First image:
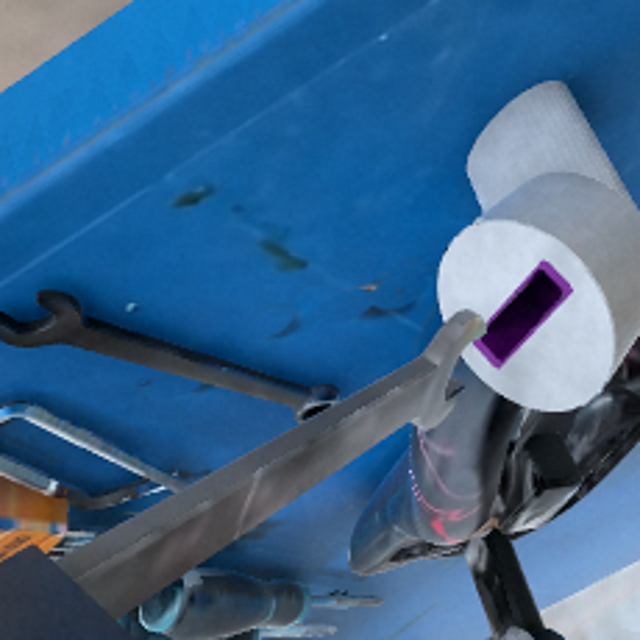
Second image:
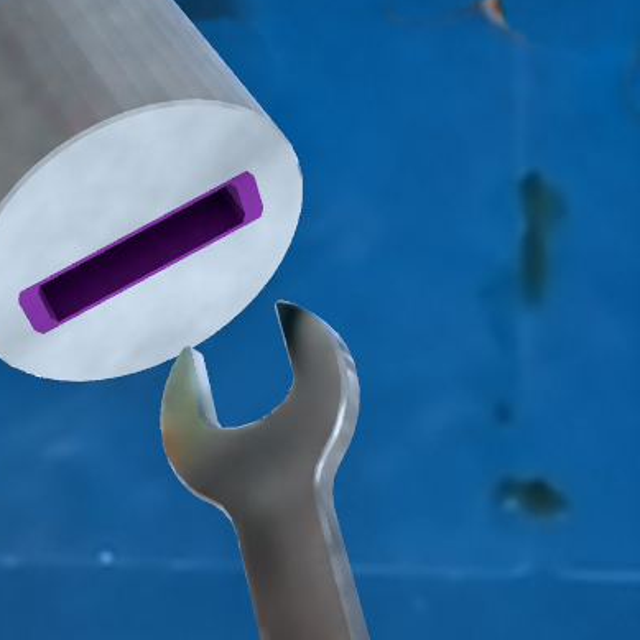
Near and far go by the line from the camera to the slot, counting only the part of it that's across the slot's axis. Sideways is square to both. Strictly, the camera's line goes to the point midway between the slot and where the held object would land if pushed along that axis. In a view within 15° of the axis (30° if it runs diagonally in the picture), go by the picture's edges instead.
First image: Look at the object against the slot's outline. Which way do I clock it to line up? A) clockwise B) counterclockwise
A
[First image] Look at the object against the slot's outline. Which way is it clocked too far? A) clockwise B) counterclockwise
B
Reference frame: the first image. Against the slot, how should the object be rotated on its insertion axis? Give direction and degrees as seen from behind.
Clockwise 21°
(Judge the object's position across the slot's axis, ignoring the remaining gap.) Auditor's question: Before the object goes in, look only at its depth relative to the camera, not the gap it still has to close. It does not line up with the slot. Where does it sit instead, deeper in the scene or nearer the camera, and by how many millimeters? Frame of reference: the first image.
Deeper in the scene, 5.9 mm
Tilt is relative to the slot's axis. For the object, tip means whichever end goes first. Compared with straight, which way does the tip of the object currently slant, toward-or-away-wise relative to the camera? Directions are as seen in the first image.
Away from the camera
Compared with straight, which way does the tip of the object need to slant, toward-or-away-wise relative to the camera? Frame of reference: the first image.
Toward the camera
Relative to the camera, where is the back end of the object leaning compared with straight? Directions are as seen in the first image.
Toward the camera
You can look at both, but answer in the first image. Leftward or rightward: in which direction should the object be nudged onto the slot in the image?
Rightward
